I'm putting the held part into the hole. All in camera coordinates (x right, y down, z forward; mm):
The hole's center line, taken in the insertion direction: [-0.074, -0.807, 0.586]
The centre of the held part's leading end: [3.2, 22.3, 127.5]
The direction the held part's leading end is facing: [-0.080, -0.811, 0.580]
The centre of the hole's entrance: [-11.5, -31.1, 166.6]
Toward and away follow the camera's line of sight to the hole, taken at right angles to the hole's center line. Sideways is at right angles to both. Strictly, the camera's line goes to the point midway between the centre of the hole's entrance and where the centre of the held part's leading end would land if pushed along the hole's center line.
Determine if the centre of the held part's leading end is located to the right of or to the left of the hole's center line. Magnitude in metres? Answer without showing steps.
0.0097 m right
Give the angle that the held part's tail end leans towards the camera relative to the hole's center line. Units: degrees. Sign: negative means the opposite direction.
-0.4
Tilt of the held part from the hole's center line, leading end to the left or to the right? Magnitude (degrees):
0.3° left
